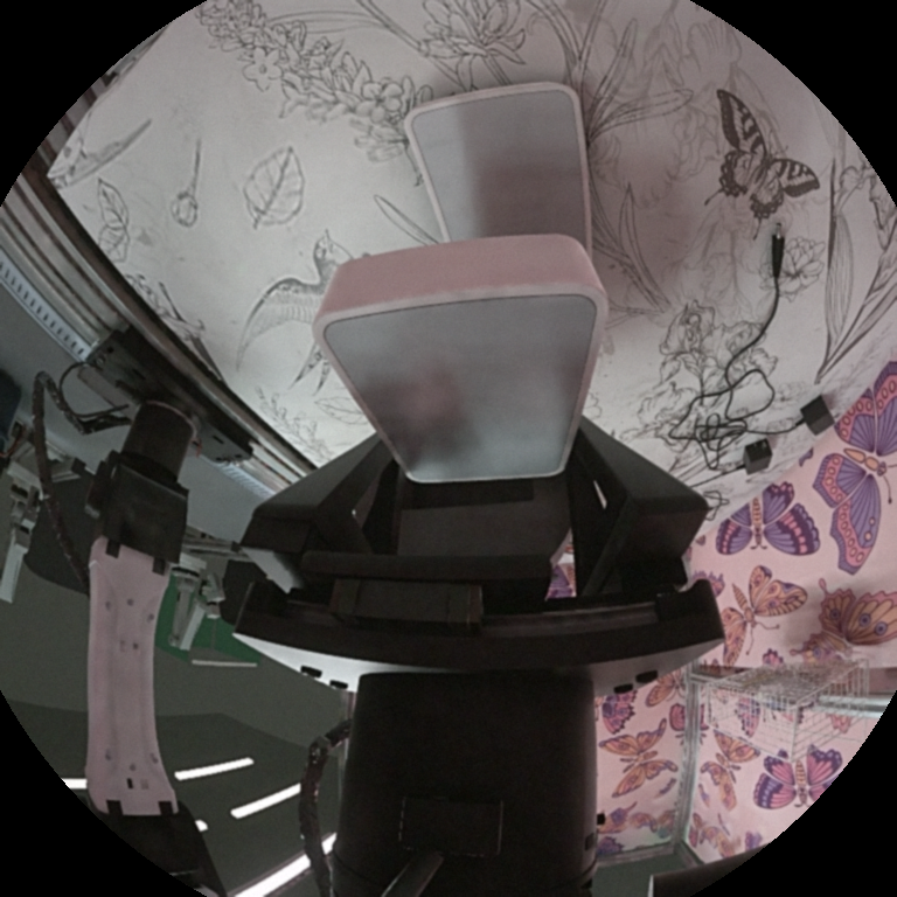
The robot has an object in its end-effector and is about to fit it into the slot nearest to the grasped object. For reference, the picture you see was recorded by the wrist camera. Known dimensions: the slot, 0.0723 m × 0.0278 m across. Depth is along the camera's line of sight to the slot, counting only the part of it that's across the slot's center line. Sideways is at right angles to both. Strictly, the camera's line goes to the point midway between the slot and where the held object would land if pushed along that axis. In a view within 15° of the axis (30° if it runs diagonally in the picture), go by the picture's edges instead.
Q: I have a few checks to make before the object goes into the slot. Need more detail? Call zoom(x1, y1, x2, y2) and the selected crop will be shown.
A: zoom(370, 240, 720, 590)
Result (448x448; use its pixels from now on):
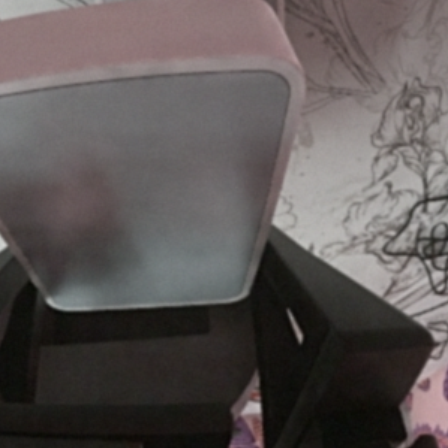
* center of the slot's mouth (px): (113, 307)

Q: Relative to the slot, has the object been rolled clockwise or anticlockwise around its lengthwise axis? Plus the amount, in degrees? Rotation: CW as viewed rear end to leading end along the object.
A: 0 degrees
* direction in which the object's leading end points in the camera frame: [0.17, 0.44, 0.88]

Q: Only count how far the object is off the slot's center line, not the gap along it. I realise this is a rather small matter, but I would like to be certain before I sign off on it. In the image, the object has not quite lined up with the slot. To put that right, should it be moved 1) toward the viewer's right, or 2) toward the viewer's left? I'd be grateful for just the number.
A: 2

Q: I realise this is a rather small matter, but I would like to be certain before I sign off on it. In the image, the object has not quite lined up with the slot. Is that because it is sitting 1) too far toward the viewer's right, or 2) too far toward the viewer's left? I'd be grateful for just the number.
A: 1
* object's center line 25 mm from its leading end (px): (142, 244)
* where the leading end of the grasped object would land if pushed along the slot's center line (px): (156, 299)
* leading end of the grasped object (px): (148, 278)
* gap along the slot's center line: 17.6 mm
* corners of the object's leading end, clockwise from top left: (65, 256), (231, 246), (238, 302), (62, 311)

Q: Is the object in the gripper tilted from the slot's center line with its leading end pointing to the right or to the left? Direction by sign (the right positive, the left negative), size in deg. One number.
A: -4

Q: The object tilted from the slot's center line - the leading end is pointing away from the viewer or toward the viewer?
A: away

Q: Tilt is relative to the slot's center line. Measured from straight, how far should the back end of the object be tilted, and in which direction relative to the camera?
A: 5°, away from the camera
